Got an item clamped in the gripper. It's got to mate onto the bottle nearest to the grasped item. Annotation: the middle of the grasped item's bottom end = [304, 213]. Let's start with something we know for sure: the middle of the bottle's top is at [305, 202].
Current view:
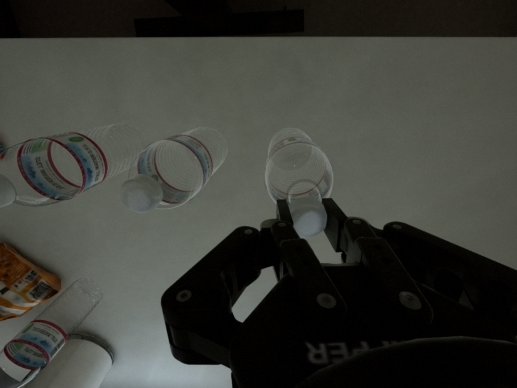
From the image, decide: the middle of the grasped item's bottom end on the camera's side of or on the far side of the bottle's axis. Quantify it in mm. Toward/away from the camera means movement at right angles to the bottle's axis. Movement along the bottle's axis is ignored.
7 mm to the far side
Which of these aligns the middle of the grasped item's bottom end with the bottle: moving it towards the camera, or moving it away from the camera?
Towards
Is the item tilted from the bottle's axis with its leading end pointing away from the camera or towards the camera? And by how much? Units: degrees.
8.5 deg towards
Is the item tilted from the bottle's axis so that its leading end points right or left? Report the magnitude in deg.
0.7 deg left
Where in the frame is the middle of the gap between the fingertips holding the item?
[302, 210]
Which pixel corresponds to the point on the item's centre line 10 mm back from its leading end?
[307, 221]
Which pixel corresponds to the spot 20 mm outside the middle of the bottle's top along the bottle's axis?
[309, 215]
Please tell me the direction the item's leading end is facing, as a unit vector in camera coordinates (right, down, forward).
[-0.01, -0.50, 0.86]
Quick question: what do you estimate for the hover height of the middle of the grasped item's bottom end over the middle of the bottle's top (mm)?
3
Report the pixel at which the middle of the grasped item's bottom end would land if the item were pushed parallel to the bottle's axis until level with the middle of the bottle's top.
[304, 211]
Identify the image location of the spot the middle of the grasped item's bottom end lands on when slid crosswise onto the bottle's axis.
[306, 204]
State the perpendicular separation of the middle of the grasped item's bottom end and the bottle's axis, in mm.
7
